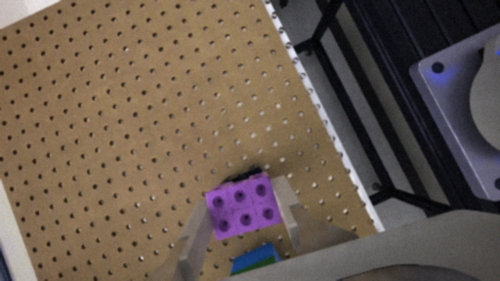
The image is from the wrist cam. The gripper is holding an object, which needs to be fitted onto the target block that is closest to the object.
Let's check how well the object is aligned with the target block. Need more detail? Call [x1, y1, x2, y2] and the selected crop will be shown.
[200, 140, 310, 250]
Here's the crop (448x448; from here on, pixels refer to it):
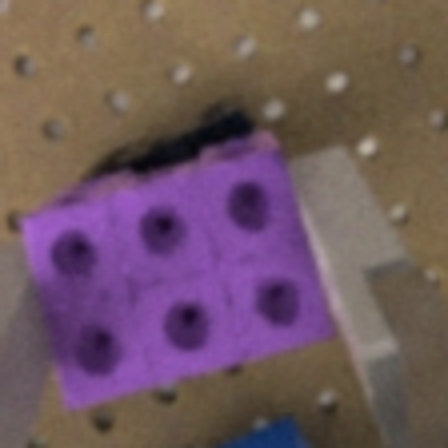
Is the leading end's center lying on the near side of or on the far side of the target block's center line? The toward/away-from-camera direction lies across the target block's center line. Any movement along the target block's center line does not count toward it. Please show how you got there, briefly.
Leading end at (186,231), target block at (185,207)
Gap along the axis ≈ 12.9 mm
Pushed straight on, it lands at (190,217)
Its miss has a component of 8.3 px to the far side
Scale that way ≈ 3.38 px/mm
Offset = 8.3 / 3.38 = 2.5 mm
Final answer: Far side
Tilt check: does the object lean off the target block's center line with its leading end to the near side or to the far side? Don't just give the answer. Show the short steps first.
If it were straight, the object would be seen about 18° from end-on
It's seen about 14° from end-on
Its rear end leans 18 - 14 = 4° to the near side, so its leading end points to the far side
Final answer: Far side
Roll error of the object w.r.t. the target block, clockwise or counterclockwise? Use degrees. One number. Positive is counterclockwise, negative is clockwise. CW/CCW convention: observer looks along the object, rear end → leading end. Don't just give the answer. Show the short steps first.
Across its leading end, its midline runs from (83,260) to (290,202)
Matched to the target block, that would run from (89,277) to (284,185)
So it's rolled about 10° clockwise
Final answer: -10
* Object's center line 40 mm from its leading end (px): (175,277)
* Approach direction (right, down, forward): [0.05, 0.03, 1.00]
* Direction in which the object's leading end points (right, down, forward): [0.04, 0.10, 0.99]
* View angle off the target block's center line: 17°
